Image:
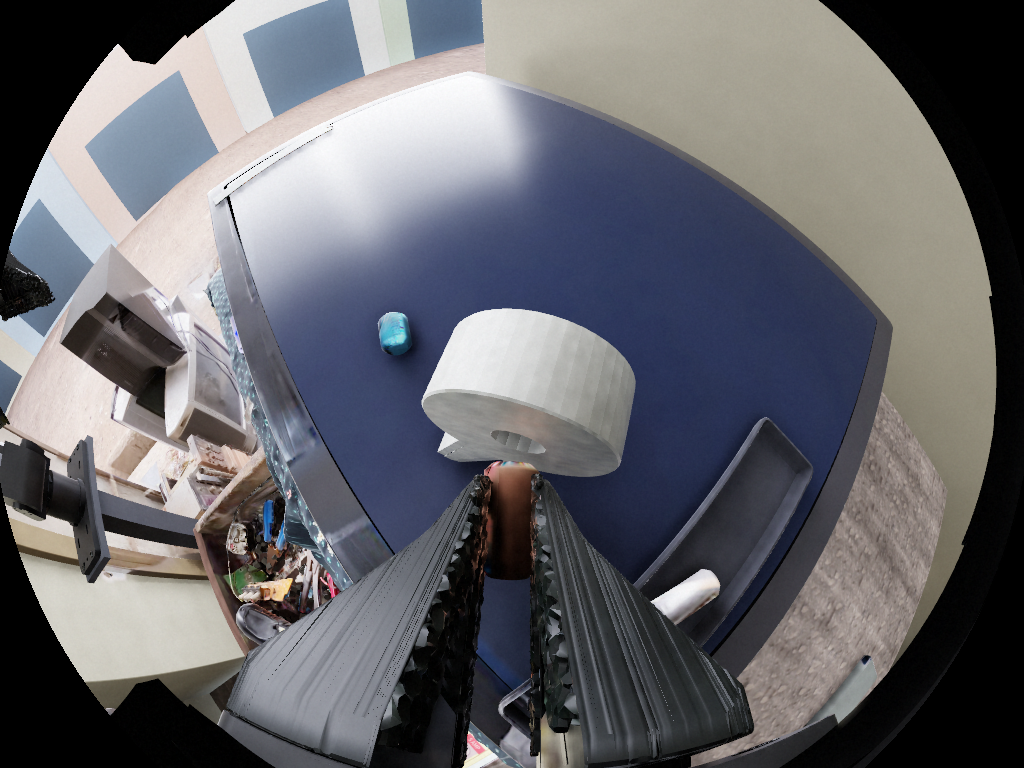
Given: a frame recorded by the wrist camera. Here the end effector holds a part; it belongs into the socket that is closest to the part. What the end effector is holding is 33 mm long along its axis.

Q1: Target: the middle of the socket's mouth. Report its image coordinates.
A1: (517, 442)
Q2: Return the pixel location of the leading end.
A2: (512, 464)
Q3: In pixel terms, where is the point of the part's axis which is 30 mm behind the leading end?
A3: (507, 567)
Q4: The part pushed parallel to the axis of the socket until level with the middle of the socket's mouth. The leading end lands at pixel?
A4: (519, 441)
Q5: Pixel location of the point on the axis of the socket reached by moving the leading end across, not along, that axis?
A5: (510, 464)
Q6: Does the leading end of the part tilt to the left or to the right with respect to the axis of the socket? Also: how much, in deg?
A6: left, 15°
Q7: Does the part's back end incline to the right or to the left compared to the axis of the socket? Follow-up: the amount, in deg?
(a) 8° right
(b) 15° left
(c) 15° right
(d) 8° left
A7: c
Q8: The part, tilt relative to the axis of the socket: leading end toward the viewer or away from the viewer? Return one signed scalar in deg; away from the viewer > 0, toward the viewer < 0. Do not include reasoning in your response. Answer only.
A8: -3
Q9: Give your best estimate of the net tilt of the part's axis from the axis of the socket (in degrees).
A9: 16°
